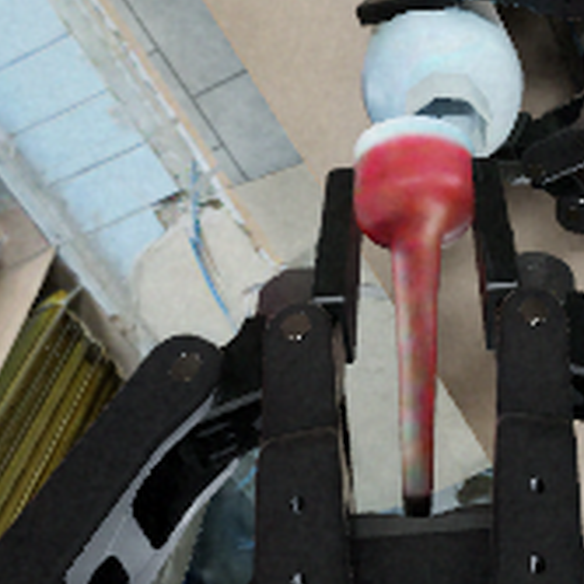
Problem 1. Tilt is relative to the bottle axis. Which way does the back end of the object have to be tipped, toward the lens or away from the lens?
Toward the lens

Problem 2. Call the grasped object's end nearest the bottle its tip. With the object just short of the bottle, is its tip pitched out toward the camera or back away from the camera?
Out toward the camera

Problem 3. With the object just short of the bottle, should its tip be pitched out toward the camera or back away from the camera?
Back away from the camera

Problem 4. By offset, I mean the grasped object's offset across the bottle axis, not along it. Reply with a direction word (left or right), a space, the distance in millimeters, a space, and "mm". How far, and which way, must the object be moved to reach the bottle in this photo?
right 9.0 mm

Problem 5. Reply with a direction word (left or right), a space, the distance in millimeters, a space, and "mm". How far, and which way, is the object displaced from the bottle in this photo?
left 9.0 mm

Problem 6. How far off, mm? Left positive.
9.0 mm
